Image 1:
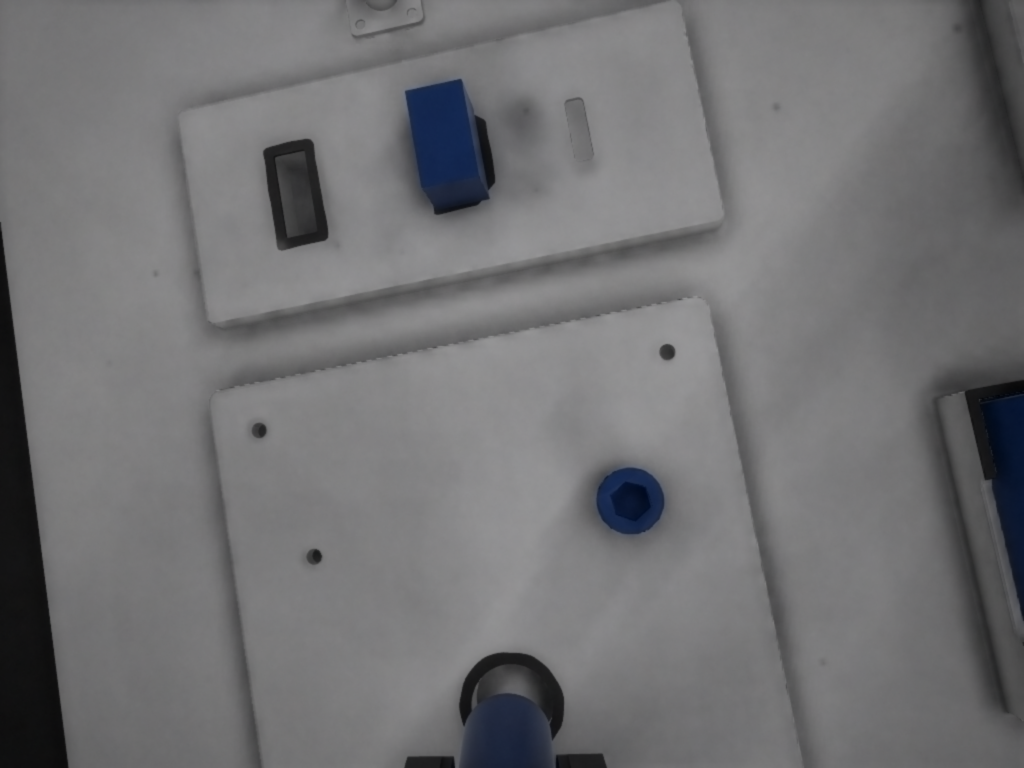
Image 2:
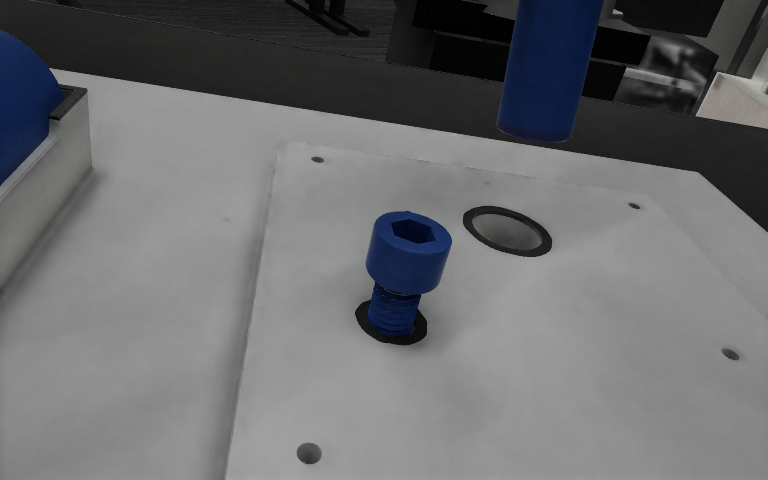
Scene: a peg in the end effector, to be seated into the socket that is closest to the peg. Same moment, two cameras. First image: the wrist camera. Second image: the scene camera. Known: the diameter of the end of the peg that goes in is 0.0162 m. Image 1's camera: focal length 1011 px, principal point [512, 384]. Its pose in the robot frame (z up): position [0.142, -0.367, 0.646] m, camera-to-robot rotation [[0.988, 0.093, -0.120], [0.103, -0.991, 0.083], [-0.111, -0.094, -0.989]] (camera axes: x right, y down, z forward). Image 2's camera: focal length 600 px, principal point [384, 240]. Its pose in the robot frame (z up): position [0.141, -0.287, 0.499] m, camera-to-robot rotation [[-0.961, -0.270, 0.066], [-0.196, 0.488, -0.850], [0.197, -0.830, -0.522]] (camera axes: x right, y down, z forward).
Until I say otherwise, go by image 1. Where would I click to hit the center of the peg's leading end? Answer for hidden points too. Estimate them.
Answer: [507, 736]
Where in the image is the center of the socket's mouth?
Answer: [512, 706]
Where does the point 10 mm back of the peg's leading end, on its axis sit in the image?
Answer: [506, 756]
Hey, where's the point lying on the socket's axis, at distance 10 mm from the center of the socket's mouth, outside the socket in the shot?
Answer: [506, 717]
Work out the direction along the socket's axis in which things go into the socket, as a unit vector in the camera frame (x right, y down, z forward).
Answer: [0.11, 0.09, 0.99]
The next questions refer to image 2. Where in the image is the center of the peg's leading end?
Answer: [533, 132]
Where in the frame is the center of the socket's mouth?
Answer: [506, 229]
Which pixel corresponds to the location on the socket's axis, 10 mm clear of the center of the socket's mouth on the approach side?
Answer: [520, 193]
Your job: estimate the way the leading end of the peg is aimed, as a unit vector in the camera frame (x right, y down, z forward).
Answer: [-0.10, 0.90, 0.43]
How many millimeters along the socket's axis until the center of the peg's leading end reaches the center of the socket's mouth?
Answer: 24.7 mm
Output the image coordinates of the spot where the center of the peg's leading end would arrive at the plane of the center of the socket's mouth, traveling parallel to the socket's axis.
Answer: [499, 227]
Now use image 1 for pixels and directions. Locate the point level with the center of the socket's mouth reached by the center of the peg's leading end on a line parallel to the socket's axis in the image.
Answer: [520, 706]
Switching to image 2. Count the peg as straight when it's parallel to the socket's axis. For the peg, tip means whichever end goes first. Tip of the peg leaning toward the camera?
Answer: Yes
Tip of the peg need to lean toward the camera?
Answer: No
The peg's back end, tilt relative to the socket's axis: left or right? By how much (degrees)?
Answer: 7° left
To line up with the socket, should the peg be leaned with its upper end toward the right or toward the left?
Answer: Its upper end should be leaned toward the right.
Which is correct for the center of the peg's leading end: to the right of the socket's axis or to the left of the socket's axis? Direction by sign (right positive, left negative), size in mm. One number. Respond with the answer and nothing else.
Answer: -1.8
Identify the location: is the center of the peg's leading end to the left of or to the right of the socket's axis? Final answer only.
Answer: Left
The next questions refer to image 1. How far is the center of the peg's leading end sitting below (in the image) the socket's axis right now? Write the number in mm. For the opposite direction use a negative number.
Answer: 0.1
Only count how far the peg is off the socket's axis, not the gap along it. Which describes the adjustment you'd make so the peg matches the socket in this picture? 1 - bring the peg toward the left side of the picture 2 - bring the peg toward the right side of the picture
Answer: 1
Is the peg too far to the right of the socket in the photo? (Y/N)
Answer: Y
